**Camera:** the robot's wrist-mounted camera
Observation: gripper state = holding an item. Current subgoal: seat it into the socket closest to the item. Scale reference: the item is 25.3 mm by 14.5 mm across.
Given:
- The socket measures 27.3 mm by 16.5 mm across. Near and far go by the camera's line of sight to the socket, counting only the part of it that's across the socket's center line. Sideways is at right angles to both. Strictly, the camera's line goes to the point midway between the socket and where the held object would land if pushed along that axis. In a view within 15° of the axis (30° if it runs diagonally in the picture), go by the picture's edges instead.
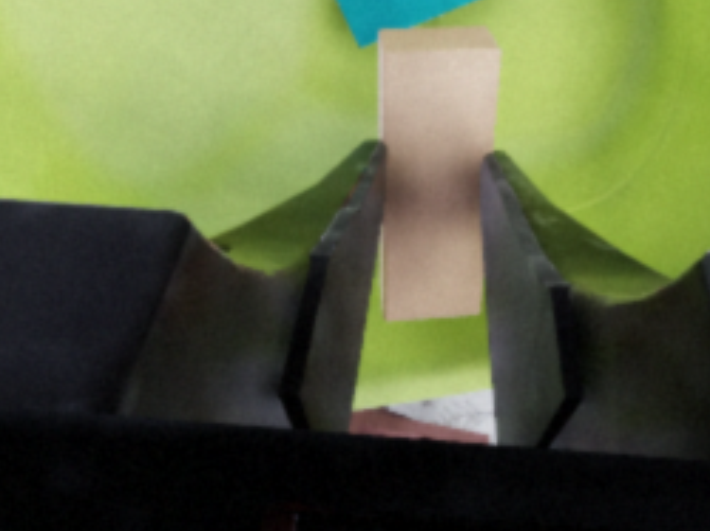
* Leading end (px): [428, 299]
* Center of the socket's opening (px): [394, 457]
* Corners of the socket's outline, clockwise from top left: [357, 424], [435, 438], [433, 492], [350, 476]
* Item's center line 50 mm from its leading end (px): [434, 136]
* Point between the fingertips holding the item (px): [437, 134]
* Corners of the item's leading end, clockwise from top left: [379, 282], [470, 276], [481, 316], [383, 323]
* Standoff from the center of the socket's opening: 79.6 mm
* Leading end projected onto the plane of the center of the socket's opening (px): [372, 439]
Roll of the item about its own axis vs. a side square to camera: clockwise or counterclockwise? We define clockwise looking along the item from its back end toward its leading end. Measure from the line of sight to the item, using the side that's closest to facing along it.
Counterclockwise
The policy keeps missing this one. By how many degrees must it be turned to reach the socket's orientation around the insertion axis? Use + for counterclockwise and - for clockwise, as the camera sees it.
-9°
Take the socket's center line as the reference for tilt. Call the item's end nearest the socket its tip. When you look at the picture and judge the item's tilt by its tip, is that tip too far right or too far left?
The tip is too far right.
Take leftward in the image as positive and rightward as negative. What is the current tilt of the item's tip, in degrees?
-15°
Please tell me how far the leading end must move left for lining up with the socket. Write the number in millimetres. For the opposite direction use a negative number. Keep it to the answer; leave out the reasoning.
-8.8
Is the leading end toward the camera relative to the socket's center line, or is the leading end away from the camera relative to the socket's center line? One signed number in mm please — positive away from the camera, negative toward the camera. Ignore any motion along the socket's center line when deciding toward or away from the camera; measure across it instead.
1.6
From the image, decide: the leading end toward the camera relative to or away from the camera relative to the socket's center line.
Away
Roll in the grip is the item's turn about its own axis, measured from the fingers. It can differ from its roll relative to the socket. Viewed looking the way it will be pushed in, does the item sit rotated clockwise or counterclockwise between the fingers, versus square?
counterclockwise
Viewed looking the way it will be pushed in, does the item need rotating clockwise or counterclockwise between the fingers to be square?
clockwise
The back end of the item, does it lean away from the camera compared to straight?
Yes
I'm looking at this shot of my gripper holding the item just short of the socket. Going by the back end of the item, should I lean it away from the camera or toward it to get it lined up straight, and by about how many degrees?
Toward the camera, 6°
